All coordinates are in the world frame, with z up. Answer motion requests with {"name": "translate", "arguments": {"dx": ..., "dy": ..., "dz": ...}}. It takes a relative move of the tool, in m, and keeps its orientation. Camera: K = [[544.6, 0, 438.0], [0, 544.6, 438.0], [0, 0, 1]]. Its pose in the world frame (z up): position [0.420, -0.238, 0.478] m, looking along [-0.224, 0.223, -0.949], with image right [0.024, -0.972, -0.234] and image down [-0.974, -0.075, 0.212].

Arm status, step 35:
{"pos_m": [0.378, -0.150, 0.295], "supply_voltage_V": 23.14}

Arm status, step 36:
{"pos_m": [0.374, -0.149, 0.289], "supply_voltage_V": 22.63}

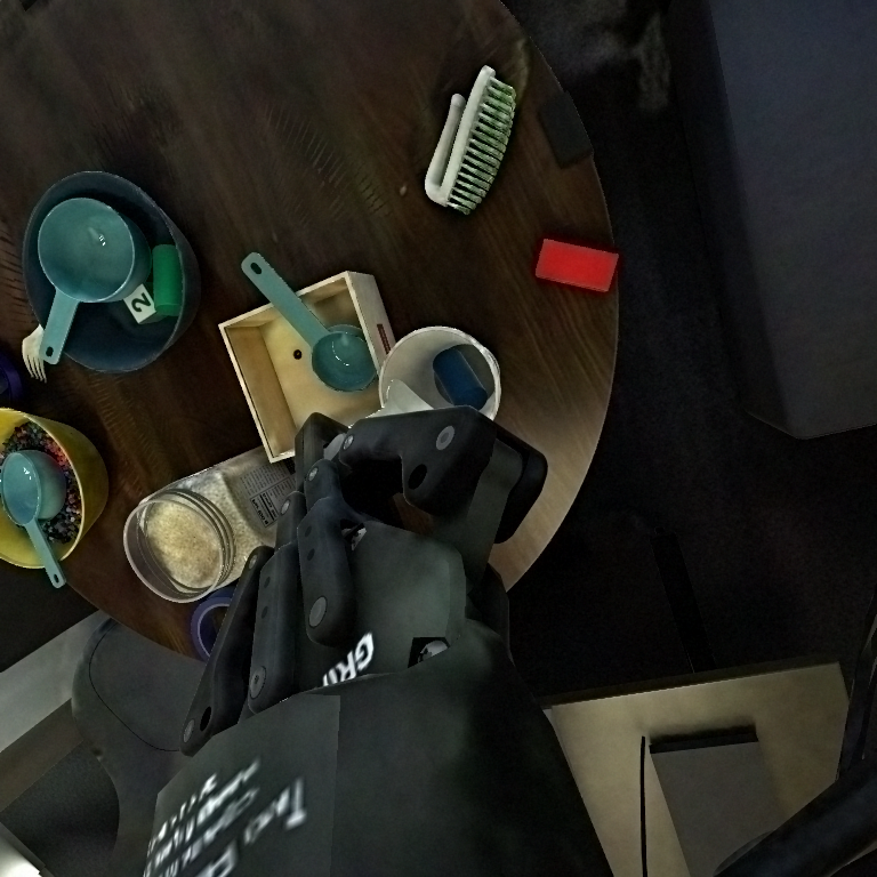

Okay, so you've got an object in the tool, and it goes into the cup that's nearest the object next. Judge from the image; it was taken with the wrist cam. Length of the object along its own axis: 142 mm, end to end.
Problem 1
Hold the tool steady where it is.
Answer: {"name": "translate", "arguments": {"dx": 0.000, "dy": 0.000, "dz": 0.000}}
